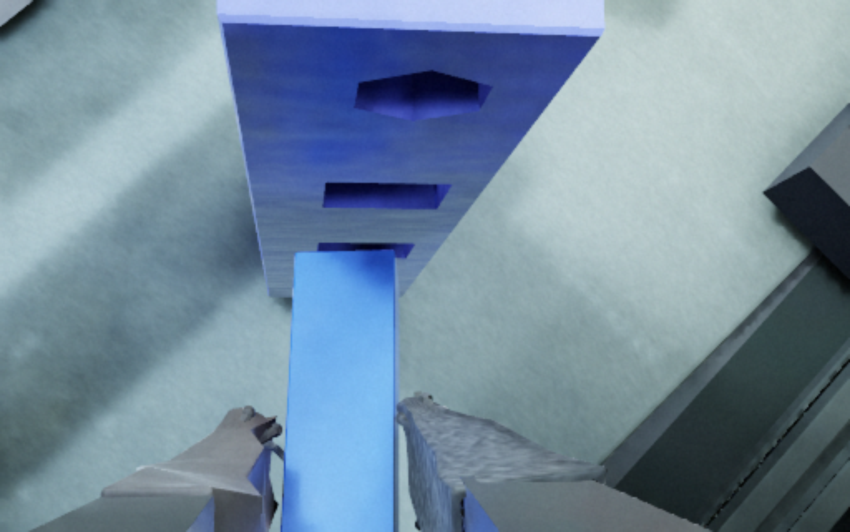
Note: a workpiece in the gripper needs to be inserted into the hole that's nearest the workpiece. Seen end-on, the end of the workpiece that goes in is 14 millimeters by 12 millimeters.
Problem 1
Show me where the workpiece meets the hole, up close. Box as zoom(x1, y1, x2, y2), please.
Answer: zoom(90, 32, 590, 532)
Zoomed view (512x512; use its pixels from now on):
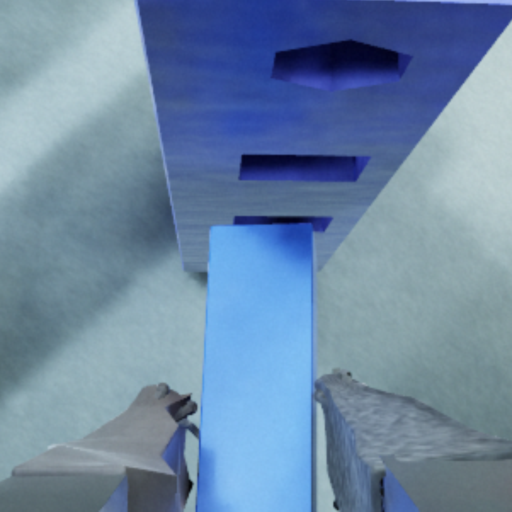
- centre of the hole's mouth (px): [302, 168]
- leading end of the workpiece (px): [265, 243]
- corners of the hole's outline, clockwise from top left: [241, 154], [371, 156], [355, 181], [238, 180]
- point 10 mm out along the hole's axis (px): [302, 238]
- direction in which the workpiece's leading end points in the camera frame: [-0.01, -0.89, 0.45]
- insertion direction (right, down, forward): [-0.02, -0.99, 0.17]
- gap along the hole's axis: 10.1 mm
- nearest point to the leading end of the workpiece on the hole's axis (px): [302, 239]
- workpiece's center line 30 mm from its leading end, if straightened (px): [266, 459]
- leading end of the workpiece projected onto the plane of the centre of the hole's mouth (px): [265, 173]
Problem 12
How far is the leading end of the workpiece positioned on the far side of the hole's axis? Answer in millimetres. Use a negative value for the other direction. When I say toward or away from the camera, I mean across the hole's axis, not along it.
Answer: 2.8
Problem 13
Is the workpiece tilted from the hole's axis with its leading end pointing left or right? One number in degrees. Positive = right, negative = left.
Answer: 1
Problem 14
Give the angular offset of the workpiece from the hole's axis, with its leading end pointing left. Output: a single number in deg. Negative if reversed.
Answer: -1
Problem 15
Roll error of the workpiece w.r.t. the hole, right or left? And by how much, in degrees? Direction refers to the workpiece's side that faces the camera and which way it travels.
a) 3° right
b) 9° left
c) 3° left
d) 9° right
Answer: b
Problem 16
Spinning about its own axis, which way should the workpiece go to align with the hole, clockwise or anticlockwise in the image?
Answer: It should go clockwise.
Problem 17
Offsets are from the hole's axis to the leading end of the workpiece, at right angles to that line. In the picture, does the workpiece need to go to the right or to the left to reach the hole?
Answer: It needs to go to the right.
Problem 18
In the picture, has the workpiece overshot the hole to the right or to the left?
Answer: It has overshot to the left.
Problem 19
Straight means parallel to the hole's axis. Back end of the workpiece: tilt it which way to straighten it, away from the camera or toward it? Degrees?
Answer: Away from the camera, 17°
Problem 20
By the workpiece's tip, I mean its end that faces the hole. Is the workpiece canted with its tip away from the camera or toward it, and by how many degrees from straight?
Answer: Tip away from the camera, 17°
